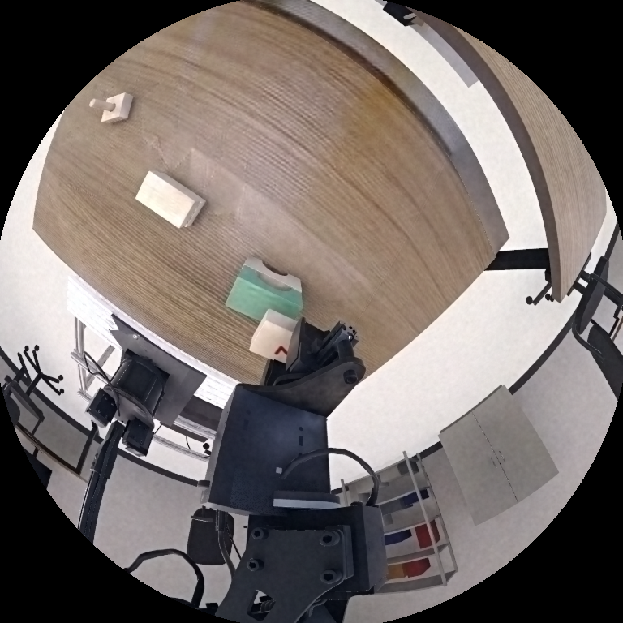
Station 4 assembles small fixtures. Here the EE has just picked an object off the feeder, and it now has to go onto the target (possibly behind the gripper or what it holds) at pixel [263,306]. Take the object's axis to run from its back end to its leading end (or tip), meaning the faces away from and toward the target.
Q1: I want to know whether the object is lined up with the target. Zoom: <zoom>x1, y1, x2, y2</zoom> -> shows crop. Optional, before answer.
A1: <zoom>180, 190, 410, 420</zoom>
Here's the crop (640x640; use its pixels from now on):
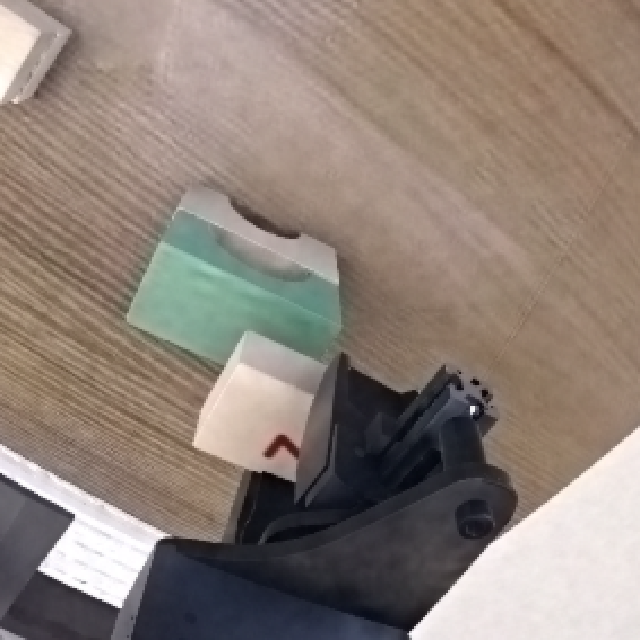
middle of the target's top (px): [231, 325]
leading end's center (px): [327, 415]
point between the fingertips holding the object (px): [332, 428]
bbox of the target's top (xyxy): [122, 240, 344, 398]
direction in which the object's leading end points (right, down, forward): [-0.05, -0.54, 0.84]
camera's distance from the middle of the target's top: 18.7 cm
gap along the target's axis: 36 mm
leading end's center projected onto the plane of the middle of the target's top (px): [322, 343]
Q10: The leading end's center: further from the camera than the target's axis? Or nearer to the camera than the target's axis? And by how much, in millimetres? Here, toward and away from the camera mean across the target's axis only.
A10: further, 5 mm
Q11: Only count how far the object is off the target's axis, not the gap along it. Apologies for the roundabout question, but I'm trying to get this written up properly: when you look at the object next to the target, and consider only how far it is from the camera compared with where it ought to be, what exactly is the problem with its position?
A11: It's too far from the camera
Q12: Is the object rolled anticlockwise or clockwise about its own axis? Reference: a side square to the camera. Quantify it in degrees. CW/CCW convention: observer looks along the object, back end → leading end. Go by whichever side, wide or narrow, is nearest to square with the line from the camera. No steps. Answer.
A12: clockwise, 29 deg
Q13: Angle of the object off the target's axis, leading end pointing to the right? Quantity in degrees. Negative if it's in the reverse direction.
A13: 3
